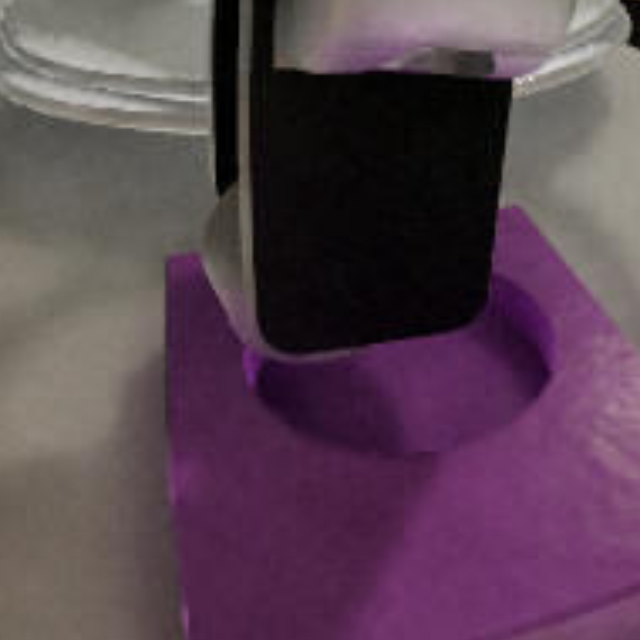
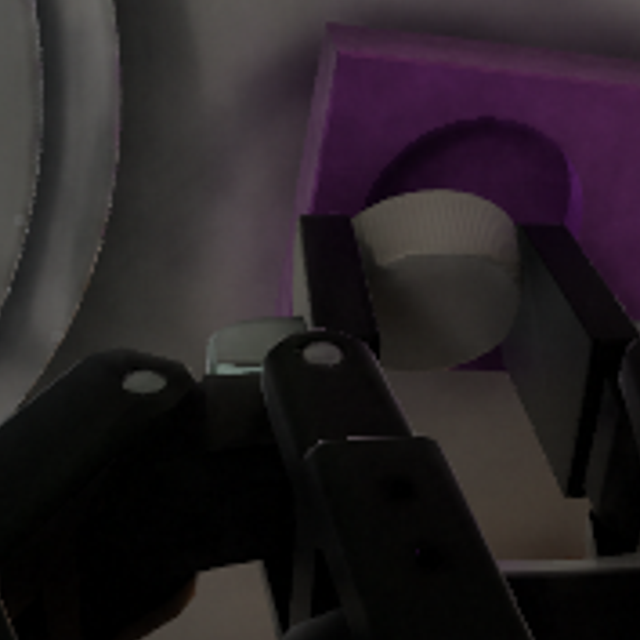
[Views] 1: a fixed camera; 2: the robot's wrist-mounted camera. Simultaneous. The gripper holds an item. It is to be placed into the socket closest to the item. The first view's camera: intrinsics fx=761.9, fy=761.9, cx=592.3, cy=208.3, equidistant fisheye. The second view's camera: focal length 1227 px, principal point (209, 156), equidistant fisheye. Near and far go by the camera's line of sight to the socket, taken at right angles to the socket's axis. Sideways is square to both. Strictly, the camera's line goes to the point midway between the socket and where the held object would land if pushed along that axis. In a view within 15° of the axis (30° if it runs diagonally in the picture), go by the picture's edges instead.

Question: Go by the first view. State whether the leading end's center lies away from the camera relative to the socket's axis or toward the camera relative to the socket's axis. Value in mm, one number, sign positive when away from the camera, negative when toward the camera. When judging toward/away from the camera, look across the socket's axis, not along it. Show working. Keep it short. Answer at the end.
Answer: The first view: leading end at (345, 266), socket at (399, 337)
The second view: leading end at (420, 260), socket at (473, 225)
Let g be the gap along the axis, d the offset away from the first view's camera, and s the offset to the right in the first view
s ≈ -5.4 mm
In the first view it looks 8.1 mm out along the axis: 0.78 g + 0.62 d + 0.03 s = 8.1
In the second view it looks 1.1 mm out along the axis: 0.54 g - 0.61 d - 0.58 s = 1.1
Solving: g = 4.7 mm, d = 7.5 mm
Answer: 7.5
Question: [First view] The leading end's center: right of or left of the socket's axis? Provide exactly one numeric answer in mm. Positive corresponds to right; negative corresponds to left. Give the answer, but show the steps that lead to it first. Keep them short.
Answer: Leading end at (345, 266), socket at (399, 337)
Gap along the axis ≈ 4.7 mm
Pushed straight in, it lands at (348, 300)
Its miss has a component of 47.9 px left
Scale that way ≈ 8.89 px/mm
Offset = 47.9 / 8.89 = 5.4 mm
Answer: -5.4
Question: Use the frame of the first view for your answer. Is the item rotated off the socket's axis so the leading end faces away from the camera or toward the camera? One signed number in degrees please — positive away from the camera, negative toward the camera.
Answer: 5
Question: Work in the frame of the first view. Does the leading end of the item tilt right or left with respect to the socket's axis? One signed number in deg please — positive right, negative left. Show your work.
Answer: Leading end at (345, 266)
10 mm back along its center line: (312, 195)
If it were straight, that would be at (340, 186)
The difference has a component of 27.6 px left
At about 9.39 px/mm, that's 27.6 / 9.39 = 2.9 mm
Its tail end leans asin(2.9 / 10) = 17° that way, so its leading end points right
Answer: 17
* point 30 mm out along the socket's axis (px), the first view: (392, 68)
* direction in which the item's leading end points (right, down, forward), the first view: [0.16, 0.78, 0.61]
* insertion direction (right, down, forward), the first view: [-0.10, 0.87, 0.47]
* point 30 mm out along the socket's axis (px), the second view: (530, 340)
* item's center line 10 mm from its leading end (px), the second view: (432, 315)
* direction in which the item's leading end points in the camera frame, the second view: [-0.04, -0.69, 0.73]
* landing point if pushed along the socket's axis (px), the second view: (414, 244)
